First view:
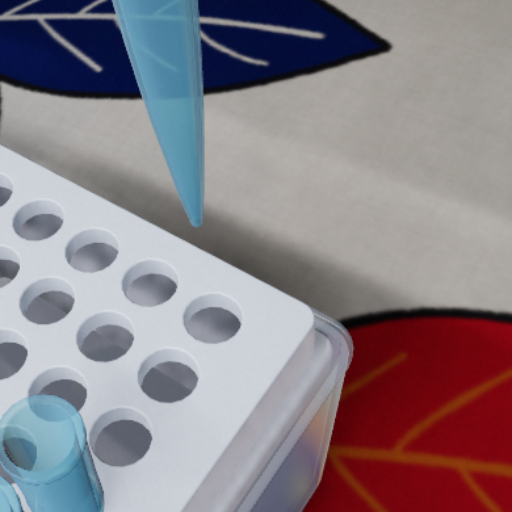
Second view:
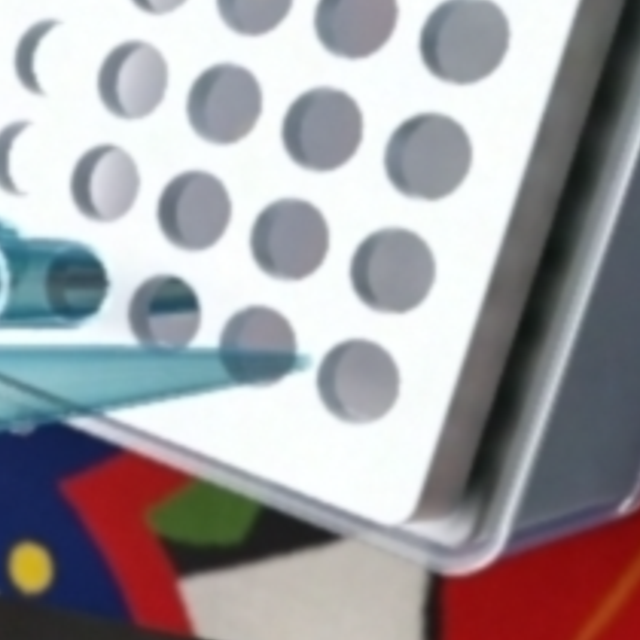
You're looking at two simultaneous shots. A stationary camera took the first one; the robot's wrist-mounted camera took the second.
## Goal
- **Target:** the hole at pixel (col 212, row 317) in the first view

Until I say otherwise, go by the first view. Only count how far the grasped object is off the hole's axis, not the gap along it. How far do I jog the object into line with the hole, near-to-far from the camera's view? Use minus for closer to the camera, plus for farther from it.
-3.6 mm

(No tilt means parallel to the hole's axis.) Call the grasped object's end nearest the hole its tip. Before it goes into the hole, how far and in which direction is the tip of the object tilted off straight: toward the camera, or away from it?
12° away from the camera

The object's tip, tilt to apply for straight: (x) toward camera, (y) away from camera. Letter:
x

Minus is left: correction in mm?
1.1 mm

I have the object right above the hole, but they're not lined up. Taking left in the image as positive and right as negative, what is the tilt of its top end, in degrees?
2°

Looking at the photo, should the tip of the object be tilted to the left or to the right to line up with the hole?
To the left.
